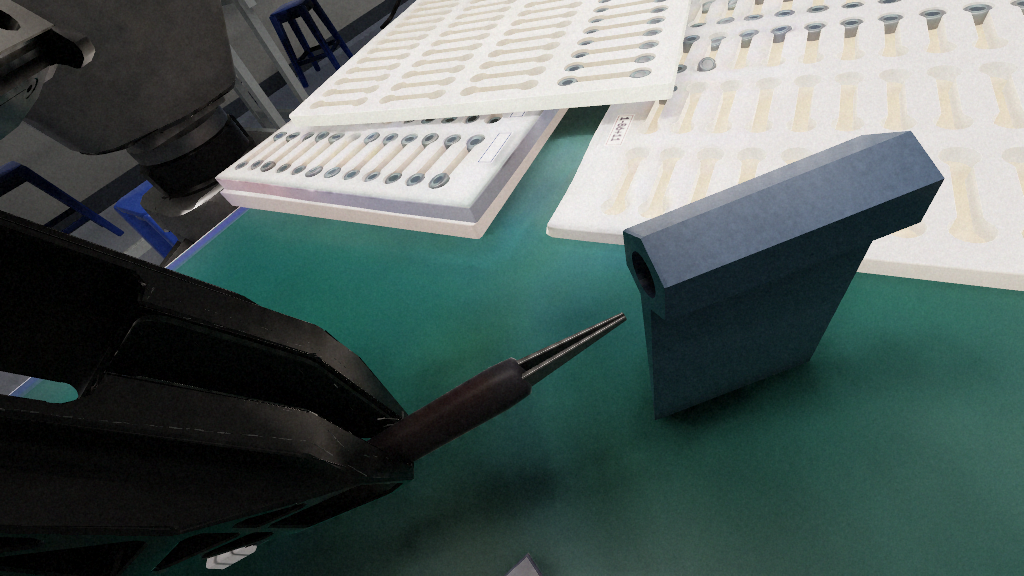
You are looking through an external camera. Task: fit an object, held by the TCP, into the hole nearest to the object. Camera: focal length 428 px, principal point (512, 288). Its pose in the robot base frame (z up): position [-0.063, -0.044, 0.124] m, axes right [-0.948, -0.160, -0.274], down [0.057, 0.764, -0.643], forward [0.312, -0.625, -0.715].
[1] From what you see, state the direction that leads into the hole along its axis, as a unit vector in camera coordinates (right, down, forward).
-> [0.93, -0.37, -0.03]
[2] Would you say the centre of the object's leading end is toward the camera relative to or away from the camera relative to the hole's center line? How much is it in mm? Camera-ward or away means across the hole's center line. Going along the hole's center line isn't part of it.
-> Away, 1.9 mm
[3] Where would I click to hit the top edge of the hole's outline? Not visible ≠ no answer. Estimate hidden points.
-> (633, 251)
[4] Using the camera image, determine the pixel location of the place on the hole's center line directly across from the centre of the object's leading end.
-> (614, 286)
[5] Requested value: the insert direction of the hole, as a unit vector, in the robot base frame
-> [-0.91, -0.41, 0.00]
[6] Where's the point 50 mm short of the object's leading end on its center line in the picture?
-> (412, 437)
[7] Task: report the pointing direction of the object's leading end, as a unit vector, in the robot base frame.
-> [-0.88, -0.41, 0.25]
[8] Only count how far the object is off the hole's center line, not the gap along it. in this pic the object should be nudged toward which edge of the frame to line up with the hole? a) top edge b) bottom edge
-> a
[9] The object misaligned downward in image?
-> Yes
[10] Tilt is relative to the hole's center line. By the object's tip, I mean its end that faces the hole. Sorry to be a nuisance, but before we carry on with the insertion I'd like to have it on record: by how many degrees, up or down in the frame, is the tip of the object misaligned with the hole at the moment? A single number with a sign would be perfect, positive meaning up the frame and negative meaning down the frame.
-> +9°
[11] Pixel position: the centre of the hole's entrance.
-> (643, 274)
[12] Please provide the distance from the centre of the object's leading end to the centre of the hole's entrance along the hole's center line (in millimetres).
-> 5.5 mm
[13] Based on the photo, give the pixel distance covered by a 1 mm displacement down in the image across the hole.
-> 5.5
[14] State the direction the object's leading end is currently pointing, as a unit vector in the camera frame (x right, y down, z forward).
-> [0.83, -0.52, -0.20]
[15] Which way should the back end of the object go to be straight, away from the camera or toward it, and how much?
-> Toward the camera, 11 degrees.
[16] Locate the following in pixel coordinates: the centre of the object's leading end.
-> (625, 315)
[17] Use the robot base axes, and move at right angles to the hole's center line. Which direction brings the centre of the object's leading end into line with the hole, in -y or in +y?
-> -y
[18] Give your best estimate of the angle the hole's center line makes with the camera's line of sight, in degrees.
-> 75°
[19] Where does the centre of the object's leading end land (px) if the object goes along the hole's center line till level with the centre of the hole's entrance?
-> (653, 304)
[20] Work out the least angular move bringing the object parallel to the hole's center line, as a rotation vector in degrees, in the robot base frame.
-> [6, -13, 0]
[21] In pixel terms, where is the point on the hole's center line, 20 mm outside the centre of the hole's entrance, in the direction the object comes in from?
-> (540, 315)
